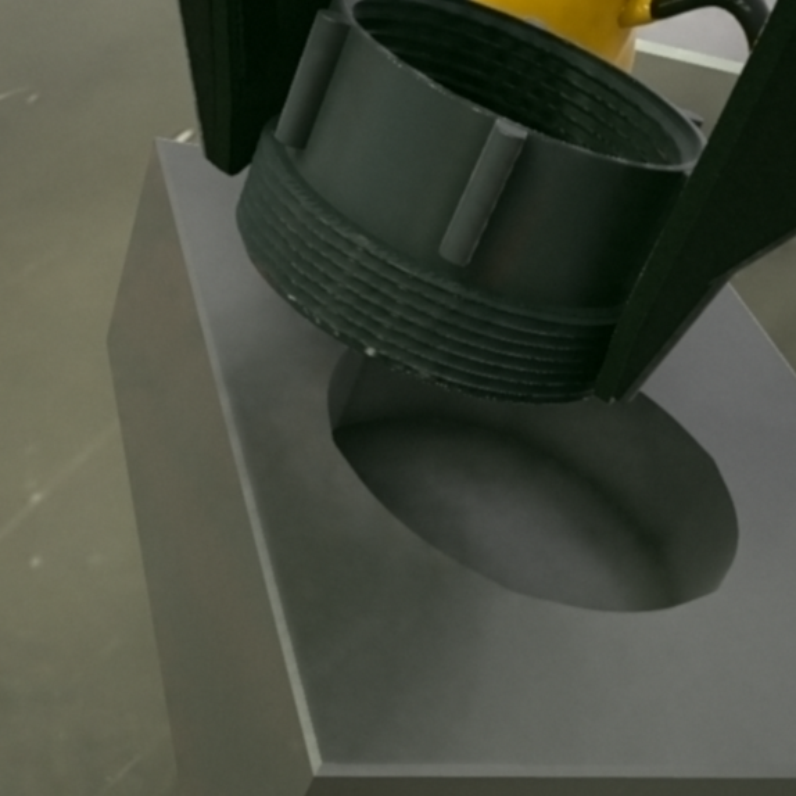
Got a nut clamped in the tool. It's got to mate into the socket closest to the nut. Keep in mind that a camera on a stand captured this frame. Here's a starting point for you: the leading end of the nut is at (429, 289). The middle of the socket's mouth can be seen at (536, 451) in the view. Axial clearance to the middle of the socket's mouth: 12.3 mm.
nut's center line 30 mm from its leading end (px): (520, 85)
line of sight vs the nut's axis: 67 degrees
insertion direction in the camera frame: [-0.30, 0.72, 0.63]
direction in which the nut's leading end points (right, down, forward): [-0.35, 0.76, 0.55]
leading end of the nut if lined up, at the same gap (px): (572, 381)
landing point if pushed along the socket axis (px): (399, 360)
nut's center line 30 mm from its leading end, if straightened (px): (511, 88)
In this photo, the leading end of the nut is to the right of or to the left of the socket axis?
left
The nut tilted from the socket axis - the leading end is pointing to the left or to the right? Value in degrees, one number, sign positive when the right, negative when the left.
-1
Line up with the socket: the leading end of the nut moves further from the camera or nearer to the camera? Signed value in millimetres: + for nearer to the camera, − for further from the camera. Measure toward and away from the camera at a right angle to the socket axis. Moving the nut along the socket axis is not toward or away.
7
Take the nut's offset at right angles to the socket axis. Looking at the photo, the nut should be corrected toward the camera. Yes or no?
Yes
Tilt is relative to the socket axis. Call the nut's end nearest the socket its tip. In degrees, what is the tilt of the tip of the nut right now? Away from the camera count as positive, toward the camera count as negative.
-6°
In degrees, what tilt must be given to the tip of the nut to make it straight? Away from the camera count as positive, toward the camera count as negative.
+6°
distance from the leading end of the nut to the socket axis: 24 mm
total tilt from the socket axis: 6 degrees
